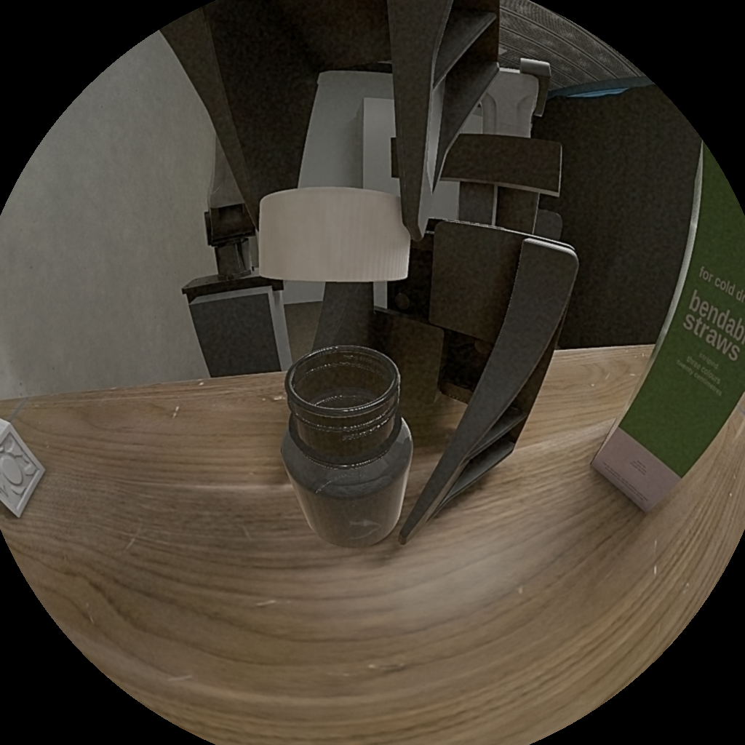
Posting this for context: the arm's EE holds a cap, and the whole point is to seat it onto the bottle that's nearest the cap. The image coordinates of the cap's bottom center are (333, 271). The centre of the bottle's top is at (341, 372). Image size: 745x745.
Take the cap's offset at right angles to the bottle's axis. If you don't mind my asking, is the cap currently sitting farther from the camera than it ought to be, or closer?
farther
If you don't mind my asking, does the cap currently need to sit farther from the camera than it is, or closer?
closer
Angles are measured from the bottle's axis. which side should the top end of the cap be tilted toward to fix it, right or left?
left
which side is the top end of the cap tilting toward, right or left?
right
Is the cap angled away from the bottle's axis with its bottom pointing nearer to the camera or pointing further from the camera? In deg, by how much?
nearer, 8°
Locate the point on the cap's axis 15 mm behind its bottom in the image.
(335, 213)
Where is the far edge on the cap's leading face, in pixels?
(332, 265)
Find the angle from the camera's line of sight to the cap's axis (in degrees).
84°
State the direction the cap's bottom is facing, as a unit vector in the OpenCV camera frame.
[-0.07, 0.89, 0.44]
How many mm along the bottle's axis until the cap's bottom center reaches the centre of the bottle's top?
28 mm
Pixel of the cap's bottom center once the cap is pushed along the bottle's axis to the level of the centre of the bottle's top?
(338, 363)
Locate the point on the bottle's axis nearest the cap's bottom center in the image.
(336, 276)
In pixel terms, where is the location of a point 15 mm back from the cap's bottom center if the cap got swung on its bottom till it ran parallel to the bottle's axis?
(331, 213)
